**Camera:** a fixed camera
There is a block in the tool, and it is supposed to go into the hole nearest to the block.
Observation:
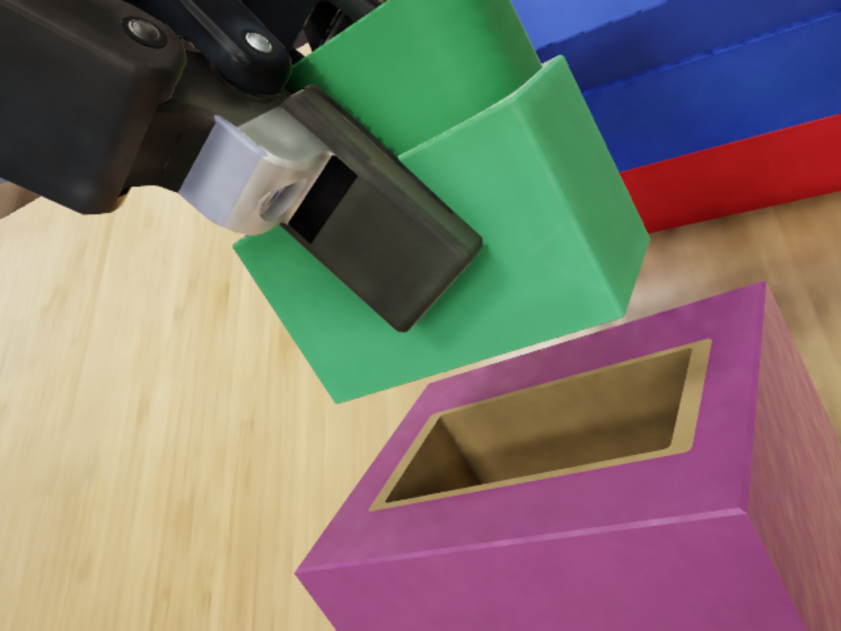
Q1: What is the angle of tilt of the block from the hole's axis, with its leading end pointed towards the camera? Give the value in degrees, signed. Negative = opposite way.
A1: -1.0
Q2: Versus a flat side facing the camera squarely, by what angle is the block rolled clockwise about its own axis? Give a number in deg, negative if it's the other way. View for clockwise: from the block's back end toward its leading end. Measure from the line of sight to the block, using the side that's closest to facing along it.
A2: 30.6
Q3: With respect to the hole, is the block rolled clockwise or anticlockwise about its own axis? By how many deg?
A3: 1.3° anticlockwise
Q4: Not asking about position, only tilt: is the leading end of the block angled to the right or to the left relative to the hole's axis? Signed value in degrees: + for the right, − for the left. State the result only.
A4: -0.6
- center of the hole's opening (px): [532, 428]
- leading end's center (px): [487, 324]
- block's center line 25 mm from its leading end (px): [424, 214]
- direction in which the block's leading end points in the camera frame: [0.49, 0.83, 0.27]
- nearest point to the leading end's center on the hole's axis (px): [474, 329]
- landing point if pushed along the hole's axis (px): [544, 424]
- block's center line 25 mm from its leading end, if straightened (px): [423, 214]
